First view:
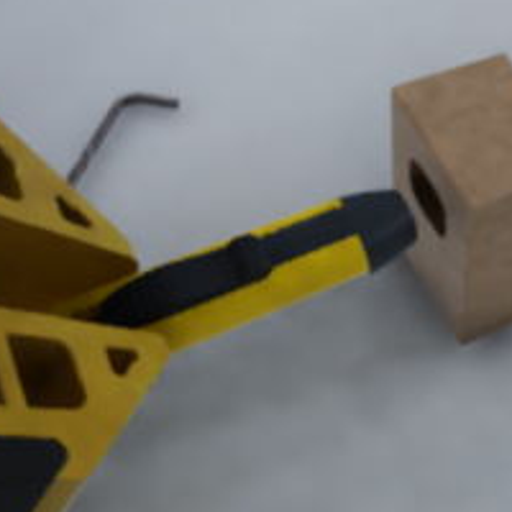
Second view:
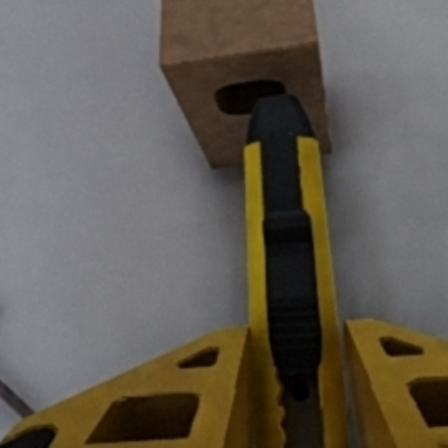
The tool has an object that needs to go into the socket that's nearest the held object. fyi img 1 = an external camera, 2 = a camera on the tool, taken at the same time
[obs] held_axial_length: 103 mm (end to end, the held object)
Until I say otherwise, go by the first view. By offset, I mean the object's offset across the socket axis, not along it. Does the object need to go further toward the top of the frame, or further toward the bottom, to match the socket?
Further toward the top
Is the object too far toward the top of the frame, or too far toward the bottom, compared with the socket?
Too far toward the bottom
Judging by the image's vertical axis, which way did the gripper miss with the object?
Down
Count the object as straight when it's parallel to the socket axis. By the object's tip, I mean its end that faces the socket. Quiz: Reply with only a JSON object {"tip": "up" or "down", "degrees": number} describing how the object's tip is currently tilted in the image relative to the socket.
{"tip": "up", "degrees": 2}
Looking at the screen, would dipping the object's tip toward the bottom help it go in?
Yes
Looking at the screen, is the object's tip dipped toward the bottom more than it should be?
No
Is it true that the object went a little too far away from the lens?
No
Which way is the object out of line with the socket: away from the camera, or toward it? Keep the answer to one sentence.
It is out of line toward the camera.
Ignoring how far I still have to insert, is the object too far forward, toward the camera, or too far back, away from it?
It's too far forward.
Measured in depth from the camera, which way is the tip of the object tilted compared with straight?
Toward the camera
